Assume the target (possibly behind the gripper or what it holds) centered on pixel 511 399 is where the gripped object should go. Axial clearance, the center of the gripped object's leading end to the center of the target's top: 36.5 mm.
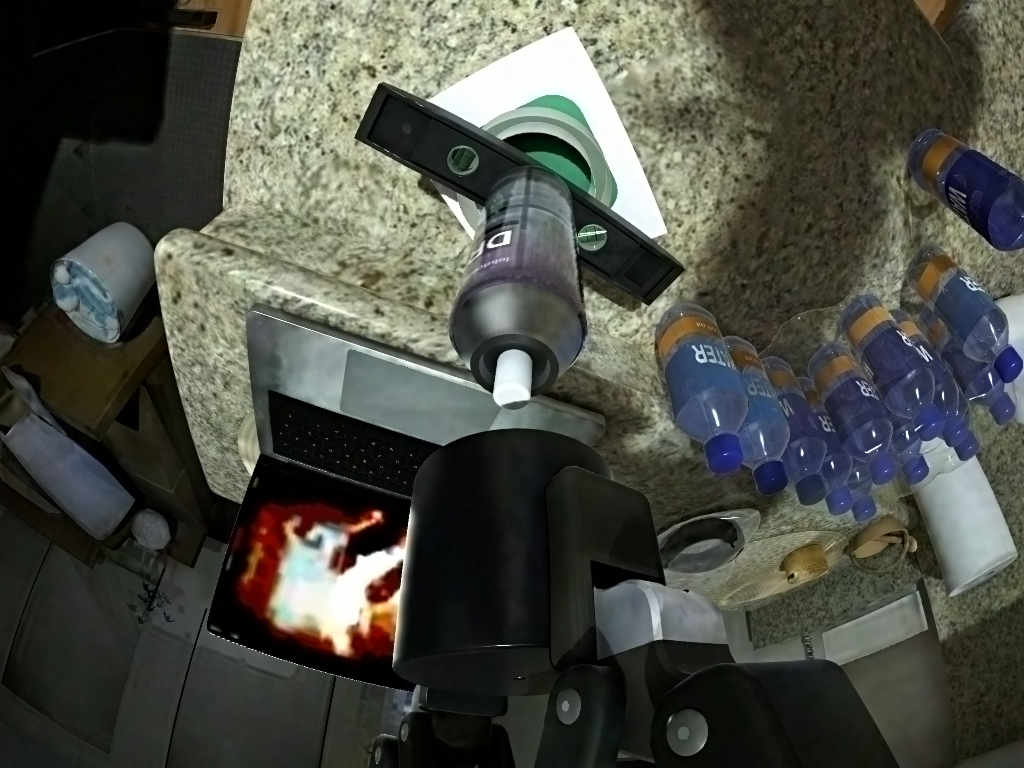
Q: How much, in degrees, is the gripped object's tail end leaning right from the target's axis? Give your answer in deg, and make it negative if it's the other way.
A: 5
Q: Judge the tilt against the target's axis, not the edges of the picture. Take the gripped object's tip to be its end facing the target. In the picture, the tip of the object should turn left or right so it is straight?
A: right
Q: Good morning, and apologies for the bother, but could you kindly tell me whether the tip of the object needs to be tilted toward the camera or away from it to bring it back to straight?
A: Toward
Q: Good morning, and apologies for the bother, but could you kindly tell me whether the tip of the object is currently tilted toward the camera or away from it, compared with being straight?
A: Away
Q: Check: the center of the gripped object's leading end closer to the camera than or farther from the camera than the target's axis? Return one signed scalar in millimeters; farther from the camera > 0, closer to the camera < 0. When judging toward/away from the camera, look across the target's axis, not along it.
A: -3
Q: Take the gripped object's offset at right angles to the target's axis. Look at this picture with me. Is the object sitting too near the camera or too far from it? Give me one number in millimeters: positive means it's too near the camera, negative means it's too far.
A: +3 mm
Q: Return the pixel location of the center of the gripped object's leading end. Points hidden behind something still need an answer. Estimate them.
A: x=513, y=496
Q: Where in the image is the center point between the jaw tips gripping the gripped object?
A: x=525, y=538
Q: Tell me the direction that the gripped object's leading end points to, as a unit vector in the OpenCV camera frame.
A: [-0.03, -0.65, 0.76]
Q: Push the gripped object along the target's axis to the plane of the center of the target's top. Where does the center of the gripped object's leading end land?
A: x=521, y=392
